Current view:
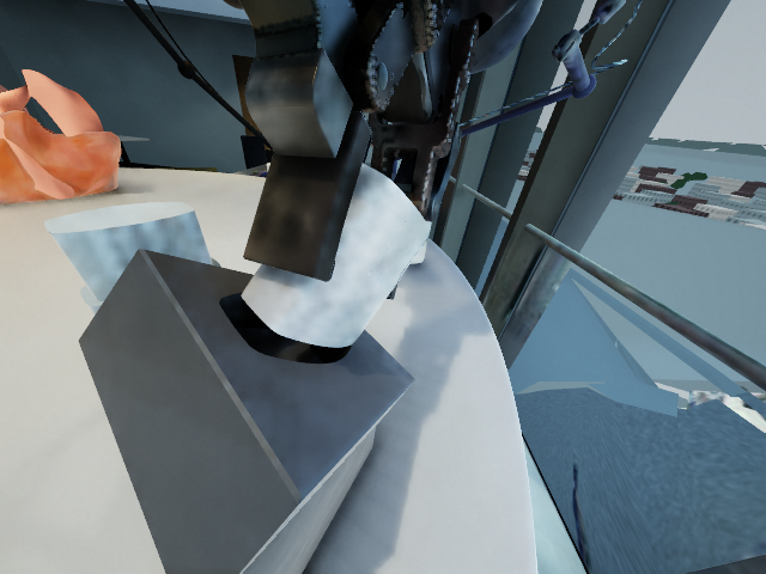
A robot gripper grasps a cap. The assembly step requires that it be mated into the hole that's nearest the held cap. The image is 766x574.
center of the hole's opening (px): [300, 324]
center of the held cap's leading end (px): [310, 318]
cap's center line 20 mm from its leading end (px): [345, 268]
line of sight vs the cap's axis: 71 deg
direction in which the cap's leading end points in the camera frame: [-0.58, 0.81, 0.07]
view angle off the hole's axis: 66 deg
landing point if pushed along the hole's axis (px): [305, 325]
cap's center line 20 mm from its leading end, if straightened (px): [347, 270]
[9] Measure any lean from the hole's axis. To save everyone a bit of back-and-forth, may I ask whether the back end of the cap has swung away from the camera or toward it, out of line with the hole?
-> Away
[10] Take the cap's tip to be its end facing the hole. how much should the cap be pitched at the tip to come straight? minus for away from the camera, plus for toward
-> -2°
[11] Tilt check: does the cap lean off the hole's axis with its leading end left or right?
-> right
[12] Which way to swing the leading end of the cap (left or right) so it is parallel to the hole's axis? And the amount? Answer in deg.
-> left, 3 deg
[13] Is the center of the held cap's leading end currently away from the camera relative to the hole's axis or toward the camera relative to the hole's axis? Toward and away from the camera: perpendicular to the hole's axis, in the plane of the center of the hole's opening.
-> away
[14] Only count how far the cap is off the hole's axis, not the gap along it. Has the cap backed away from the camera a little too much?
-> Yes
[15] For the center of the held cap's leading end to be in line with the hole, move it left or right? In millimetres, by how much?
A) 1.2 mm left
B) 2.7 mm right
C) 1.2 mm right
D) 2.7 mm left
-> A
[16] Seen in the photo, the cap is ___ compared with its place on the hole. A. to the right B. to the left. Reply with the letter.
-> A
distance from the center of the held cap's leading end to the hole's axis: 2.1 mm
